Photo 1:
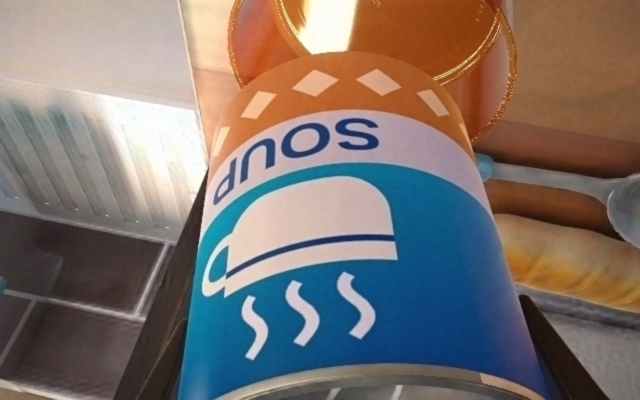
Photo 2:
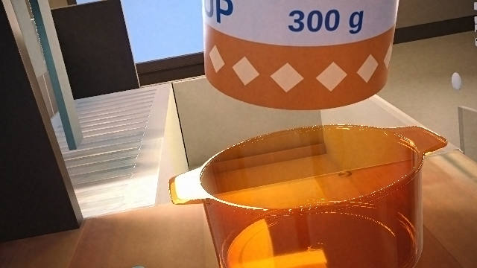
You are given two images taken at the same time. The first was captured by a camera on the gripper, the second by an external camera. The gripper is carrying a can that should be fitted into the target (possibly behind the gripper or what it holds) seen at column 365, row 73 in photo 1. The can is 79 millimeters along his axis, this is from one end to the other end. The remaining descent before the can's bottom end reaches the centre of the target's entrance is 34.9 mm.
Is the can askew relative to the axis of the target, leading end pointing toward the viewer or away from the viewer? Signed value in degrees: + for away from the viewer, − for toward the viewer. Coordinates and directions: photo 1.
9
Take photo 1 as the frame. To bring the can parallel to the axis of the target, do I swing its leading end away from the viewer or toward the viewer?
toward
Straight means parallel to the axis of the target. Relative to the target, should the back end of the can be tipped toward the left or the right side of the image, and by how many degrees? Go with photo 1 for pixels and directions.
Toward the left side, 13 degrees
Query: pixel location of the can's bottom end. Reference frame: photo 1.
(339, 159)
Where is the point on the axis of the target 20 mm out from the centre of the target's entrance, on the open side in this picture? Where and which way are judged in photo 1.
(353, 121)
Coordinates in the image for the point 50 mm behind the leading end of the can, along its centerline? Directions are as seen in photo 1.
(353, 326)
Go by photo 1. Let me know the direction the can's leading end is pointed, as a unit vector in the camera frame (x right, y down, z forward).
[-0.03, -0.72, 0.70]
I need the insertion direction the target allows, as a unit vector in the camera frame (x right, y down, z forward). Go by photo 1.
[0.21, -0.78, 0.59]
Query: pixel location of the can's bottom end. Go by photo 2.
(295, 68)
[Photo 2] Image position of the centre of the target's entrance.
(305, 159)
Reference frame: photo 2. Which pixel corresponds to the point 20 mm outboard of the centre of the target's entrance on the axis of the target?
(299, 109)
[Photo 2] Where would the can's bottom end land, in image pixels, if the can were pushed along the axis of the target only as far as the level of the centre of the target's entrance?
(306, 158)
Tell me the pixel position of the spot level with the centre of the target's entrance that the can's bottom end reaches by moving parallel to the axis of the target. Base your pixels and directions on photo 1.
(362, 71)
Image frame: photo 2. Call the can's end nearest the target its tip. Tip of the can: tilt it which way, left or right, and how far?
9° to the right
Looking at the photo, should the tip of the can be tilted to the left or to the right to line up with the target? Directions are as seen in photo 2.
To the right.
